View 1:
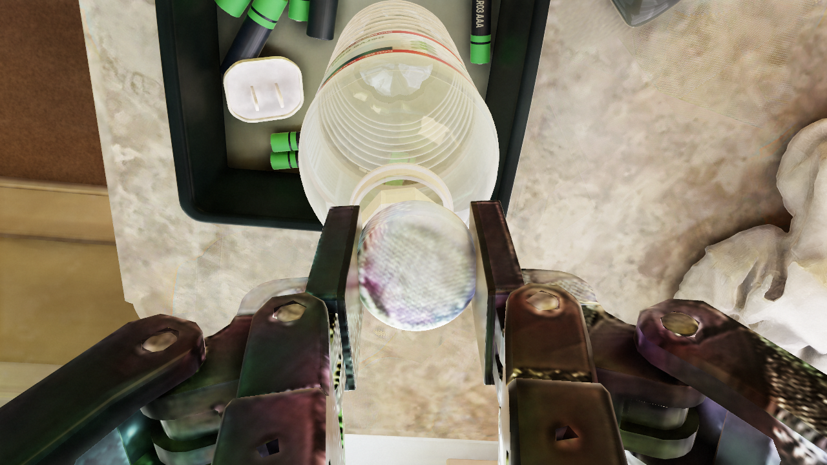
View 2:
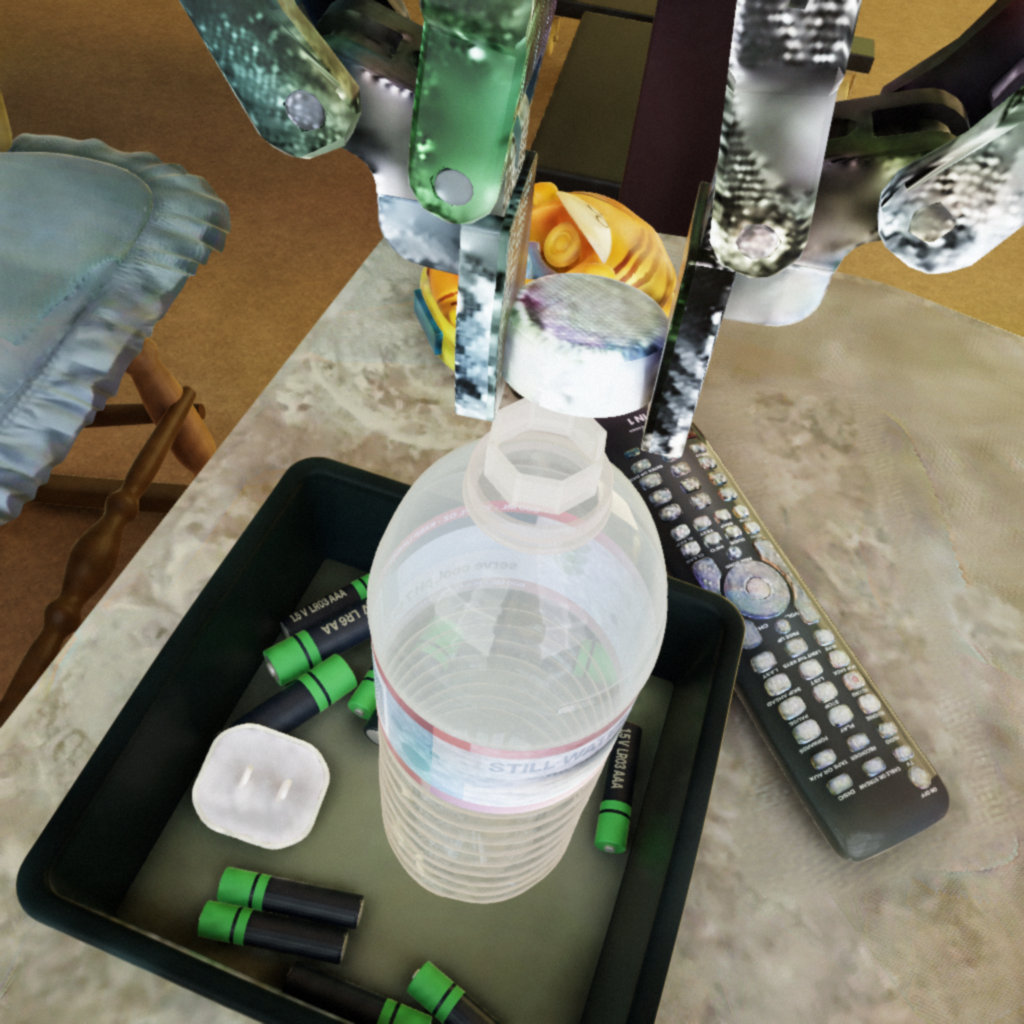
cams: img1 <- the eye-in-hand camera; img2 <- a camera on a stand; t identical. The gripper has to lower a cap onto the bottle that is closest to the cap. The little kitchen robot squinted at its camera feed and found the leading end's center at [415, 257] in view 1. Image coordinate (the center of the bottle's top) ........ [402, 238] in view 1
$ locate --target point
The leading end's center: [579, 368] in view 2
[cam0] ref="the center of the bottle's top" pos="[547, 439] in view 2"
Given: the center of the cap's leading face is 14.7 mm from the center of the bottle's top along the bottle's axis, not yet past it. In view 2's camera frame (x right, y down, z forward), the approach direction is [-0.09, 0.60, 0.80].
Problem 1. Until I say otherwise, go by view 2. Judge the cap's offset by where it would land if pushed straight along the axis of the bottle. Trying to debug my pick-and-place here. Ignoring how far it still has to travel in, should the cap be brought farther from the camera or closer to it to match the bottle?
Closer
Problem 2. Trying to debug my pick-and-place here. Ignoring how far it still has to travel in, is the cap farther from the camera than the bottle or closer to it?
Farther
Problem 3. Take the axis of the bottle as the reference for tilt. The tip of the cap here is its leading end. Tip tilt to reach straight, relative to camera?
11° away from the camera.
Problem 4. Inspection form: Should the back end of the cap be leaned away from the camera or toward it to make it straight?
The back end should be leaned 11° toward the camera.
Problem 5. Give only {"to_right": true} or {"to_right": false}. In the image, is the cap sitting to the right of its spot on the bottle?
{"to_right": true}
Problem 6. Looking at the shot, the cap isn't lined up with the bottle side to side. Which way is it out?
Right
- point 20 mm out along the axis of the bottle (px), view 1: [404, 284]
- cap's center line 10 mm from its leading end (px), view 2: [589, 315]
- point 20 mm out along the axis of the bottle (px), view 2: [563, 355]
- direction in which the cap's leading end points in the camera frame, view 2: [-0.11, 0.73, 0.67]
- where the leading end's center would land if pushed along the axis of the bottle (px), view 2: [567, 428]
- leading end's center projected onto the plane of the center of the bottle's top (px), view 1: [413, 226]
